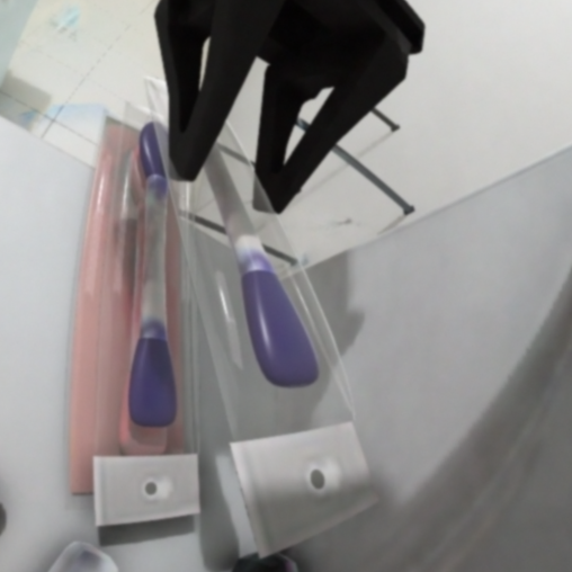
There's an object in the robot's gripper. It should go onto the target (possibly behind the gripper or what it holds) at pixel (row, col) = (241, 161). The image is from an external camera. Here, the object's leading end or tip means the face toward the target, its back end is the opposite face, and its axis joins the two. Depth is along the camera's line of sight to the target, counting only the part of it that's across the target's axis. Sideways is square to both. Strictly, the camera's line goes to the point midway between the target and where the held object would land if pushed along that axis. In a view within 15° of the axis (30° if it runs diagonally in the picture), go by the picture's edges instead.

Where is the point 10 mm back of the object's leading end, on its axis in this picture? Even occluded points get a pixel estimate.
(242, 202)
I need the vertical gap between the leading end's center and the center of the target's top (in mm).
37 mm
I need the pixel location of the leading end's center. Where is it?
(225, 223)
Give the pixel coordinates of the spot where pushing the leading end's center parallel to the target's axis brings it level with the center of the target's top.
(164, 264)
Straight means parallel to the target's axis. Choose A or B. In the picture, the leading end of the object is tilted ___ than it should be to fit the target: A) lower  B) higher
A
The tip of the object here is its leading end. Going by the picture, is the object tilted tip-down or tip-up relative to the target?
tip-down
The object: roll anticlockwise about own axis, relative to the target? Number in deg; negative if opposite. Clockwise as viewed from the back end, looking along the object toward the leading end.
2
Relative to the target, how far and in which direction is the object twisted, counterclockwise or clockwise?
It's twisted 2° counterclockwise.
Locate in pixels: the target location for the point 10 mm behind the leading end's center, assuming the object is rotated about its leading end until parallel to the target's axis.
(245, 209)
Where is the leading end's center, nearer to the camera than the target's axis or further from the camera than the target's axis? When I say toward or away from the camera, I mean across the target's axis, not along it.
Nearer
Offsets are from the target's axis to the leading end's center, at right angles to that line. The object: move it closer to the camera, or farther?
Farther
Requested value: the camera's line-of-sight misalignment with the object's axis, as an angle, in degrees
61 deg
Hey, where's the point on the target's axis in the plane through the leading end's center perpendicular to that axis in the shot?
(219, 196)
